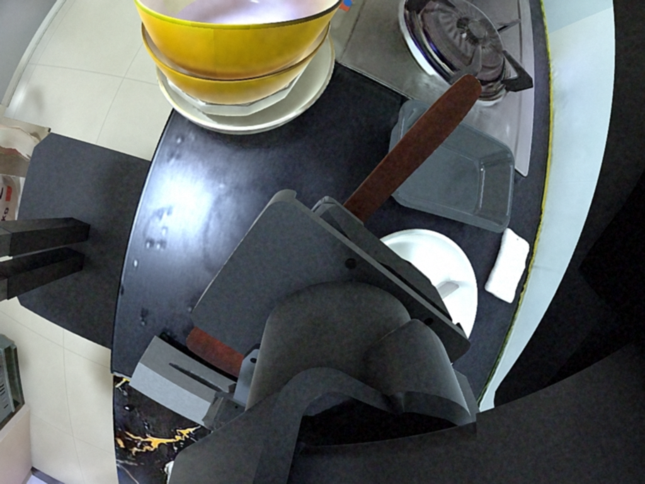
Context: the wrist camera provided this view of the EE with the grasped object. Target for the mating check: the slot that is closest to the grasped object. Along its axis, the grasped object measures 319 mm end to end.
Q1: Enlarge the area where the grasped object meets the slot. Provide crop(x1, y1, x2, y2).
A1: crop(60, 90, 440, 470)
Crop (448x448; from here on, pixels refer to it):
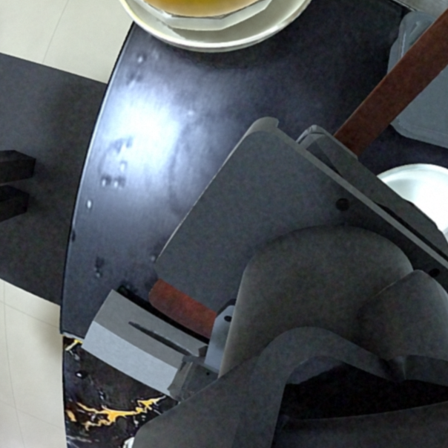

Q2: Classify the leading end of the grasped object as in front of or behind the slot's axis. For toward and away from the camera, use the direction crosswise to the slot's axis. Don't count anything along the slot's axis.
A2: behind

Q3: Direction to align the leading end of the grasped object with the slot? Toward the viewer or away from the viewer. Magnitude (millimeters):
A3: toward, 8.8 mm

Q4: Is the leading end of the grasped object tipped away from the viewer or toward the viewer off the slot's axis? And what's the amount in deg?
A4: away, 6°

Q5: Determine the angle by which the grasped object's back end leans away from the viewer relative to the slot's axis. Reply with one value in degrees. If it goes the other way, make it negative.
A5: -6

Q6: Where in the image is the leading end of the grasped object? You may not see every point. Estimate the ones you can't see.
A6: (181,324)

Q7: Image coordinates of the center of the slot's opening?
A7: (169,342)

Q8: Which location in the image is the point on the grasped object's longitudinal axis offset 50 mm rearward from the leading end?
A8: (208,294)

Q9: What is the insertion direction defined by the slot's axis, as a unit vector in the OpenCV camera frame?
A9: [-0.62, 0.75, 0.23]

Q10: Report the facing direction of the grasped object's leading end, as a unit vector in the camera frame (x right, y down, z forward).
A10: [-0.64, 0.69, 0.33]

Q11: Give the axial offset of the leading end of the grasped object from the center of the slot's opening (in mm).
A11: 19.1 mm

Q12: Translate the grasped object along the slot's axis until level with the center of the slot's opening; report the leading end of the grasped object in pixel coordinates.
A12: (172,335)

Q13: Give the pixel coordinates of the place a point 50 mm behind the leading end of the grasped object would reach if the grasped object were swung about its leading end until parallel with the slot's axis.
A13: (209,289)
